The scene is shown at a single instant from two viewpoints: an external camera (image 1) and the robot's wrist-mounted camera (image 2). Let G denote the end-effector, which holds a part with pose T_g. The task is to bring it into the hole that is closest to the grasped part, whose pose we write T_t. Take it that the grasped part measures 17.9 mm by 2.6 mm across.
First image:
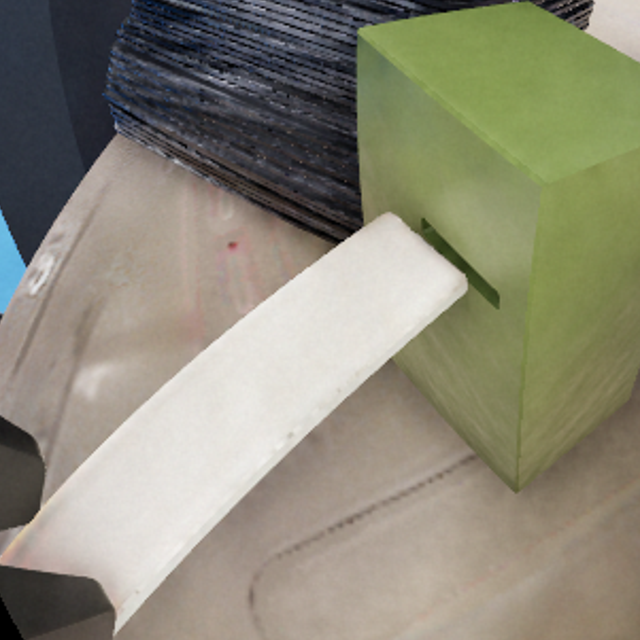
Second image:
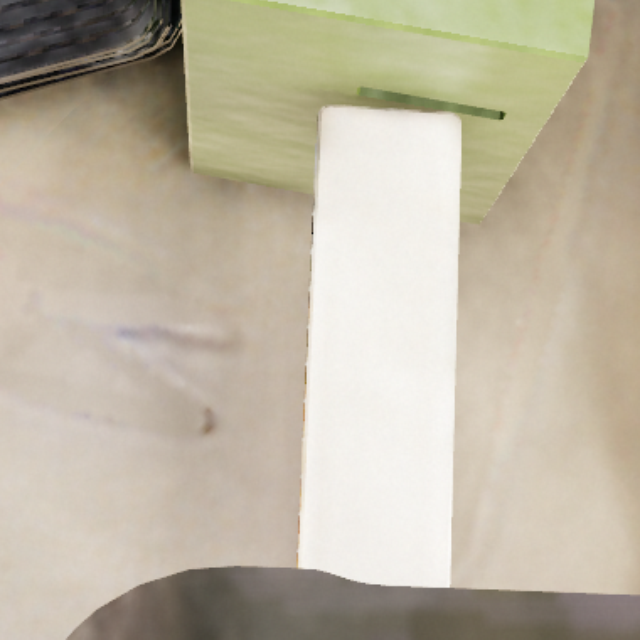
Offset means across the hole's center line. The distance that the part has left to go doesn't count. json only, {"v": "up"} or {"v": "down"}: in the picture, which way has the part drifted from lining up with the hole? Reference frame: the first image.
{"v": "up"}
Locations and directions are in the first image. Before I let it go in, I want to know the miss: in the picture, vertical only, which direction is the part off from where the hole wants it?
Up
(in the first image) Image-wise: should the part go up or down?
Down
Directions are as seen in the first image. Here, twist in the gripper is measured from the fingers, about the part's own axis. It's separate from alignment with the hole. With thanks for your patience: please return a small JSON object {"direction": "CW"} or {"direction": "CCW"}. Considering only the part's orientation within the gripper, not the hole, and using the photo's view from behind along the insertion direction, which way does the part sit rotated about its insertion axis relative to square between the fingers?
{"direction": "CW"}
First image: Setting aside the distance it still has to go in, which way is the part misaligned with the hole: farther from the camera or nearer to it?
Farther
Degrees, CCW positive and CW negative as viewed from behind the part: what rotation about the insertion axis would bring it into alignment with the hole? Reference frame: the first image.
3°
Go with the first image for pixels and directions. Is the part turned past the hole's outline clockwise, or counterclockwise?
clockwise
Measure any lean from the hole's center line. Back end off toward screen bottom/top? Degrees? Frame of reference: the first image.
Toward screen bottom, 11°
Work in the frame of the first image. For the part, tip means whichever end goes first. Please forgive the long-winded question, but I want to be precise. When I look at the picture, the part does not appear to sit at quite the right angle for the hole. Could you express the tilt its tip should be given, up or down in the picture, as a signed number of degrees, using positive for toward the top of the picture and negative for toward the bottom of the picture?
-11°
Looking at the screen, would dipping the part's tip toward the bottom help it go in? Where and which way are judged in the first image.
Yes
